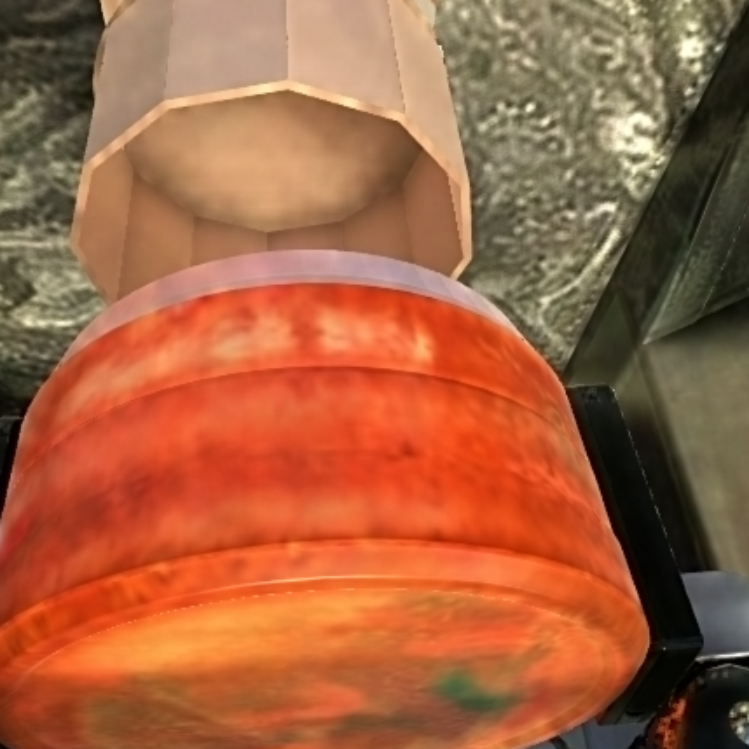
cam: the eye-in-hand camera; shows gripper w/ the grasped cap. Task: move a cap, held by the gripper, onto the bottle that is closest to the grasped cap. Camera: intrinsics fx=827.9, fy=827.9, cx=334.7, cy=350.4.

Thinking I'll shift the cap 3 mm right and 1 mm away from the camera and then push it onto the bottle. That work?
Not yet. That move goes the wrong way. Swing the cap's tail end 4 deg away from the camera, pivoting on its leading end. Shift the cap 3 mm left and 1 mm away from the camera. Then slide it straight on.
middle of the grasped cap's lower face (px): [298, 424]
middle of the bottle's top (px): [275, 250]
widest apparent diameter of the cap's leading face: 490 px
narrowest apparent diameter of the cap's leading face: 289 px
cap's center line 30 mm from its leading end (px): [310, 640]
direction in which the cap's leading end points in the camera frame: [-0.07, -0.77, 0.64]
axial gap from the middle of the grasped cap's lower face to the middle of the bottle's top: 33 mm
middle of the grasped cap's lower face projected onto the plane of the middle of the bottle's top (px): [293, 247]
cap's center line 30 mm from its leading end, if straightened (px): [305, 645]
